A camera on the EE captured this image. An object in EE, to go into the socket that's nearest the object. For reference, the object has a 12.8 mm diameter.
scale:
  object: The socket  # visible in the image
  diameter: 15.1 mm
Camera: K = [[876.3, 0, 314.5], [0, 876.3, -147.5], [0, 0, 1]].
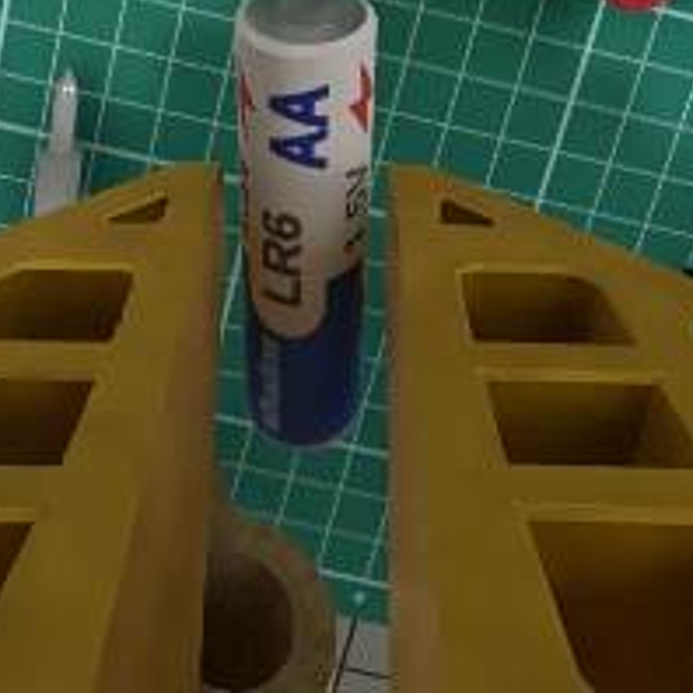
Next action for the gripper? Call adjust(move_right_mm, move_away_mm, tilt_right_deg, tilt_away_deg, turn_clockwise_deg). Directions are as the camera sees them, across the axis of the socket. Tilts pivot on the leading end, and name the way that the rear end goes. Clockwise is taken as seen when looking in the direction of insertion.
adjust(-1.6, -0.5, 10, 11, 0)

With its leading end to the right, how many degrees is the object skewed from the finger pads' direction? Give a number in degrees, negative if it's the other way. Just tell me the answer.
0
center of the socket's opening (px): [232, 616]
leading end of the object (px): [303, 400]
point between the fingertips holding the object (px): [306, 193]
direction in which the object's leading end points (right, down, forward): [-0.01, 0.93, 0.36]
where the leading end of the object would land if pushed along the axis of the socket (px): [246, 617]
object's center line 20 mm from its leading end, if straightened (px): [344, 242]
